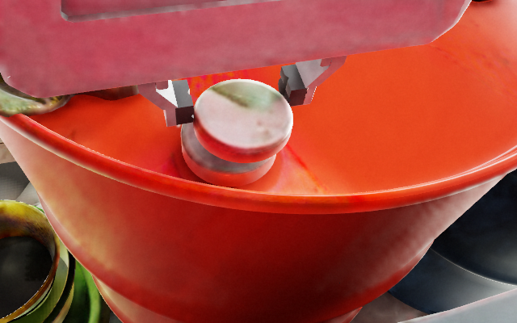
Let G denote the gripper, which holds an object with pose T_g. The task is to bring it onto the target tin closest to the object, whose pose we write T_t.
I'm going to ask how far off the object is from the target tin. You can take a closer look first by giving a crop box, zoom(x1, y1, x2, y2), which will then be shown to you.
zoom(120, 20, 330, 230)
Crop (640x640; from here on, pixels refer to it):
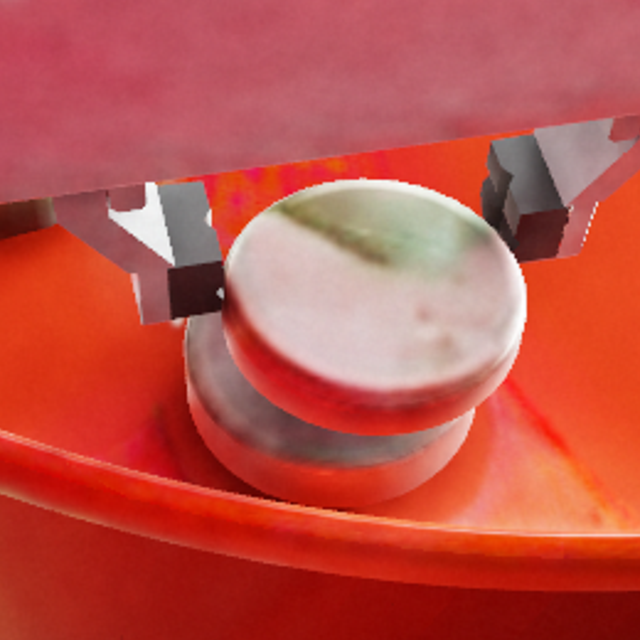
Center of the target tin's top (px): [336, 342]
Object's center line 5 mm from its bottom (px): [374, 297]
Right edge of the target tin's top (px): [486, 356]
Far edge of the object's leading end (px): [381, 206]
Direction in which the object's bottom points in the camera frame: [-0.08, 0.57, 0.82]
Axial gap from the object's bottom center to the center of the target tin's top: 11.5 mm
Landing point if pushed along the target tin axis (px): [368, 352]
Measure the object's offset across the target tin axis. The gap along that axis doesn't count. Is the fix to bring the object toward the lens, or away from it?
Away from the lens, 1.6 mm.
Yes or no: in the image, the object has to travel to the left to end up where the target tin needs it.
Yes
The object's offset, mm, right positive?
6.2 mm
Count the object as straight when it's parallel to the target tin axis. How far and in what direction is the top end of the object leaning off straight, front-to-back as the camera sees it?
3° away from the camera
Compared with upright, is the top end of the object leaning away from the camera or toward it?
away
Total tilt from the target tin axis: 3°
